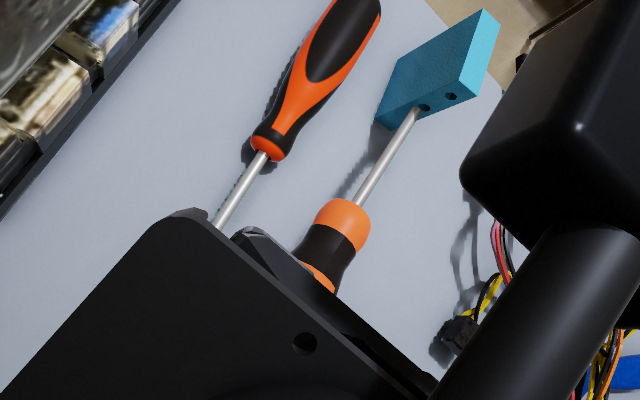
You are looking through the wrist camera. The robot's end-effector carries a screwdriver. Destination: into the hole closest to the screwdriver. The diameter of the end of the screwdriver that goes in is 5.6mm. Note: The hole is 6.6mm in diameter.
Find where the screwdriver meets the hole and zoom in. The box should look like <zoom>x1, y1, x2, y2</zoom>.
<zoom>370, 80, 470, 180</zoom>
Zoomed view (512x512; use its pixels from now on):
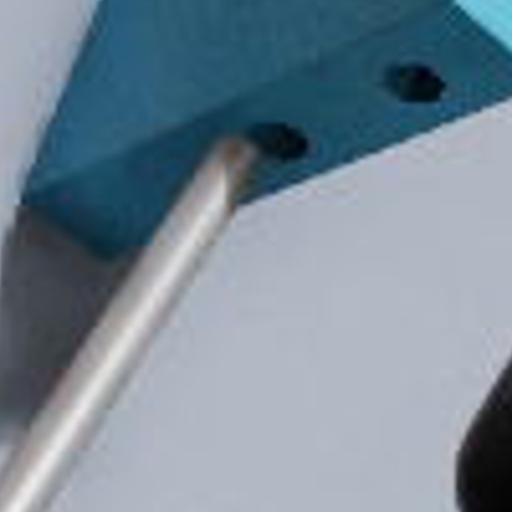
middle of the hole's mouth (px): [277, 141]
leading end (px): [238, 157]
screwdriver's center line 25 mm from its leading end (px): [139, 310]
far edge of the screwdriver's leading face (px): [230, 175]
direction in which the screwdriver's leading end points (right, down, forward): [0.49, -0.70, 0.52]
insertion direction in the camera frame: [0.37, -0.87, 0.34]
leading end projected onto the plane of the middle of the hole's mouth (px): [246, 134]
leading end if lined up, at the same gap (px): [268, 164]
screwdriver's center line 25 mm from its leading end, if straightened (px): [163, 358]
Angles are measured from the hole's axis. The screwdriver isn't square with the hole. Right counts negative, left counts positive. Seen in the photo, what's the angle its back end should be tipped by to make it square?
-9°
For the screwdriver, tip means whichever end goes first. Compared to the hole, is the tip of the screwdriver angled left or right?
Right.
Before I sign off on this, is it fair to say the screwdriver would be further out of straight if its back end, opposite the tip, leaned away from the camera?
No
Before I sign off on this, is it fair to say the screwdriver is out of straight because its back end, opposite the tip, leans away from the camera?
No
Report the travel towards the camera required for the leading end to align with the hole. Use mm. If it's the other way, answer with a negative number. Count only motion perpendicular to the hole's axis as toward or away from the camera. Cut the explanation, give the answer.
0.4
